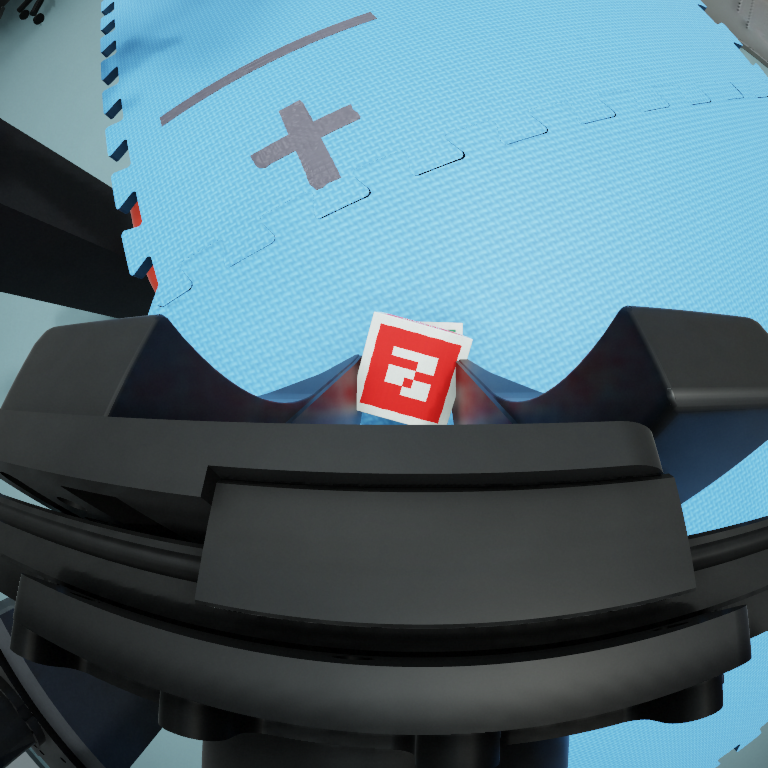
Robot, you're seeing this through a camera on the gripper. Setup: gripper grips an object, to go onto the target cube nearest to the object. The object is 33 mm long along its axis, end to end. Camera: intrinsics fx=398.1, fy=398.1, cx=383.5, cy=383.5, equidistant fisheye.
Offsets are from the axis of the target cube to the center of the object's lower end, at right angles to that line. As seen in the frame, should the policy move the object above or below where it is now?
Above
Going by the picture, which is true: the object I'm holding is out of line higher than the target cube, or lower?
lower
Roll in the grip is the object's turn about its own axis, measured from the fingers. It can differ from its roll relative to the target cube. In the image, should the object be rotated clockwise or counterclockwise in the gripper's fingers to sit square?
counterclockwise
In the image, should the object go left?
No
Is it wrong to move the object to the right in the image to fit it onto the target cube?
No
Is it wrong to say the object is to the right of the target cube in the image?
Yes
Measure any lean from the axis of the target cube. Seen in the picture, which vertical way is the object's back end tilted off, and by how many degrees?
Down, 10.8°
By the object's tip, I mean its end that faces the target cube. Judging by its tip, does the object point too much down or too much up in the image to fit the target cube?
up
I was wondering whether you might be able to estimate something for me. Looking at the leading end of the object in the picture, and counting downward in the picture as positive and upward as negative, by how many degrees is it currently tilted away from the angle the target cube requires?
-10.8°
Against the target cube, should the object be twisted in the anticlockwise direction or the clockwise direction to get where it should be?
anticlockwise
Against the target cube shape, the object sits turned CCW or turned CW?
CW
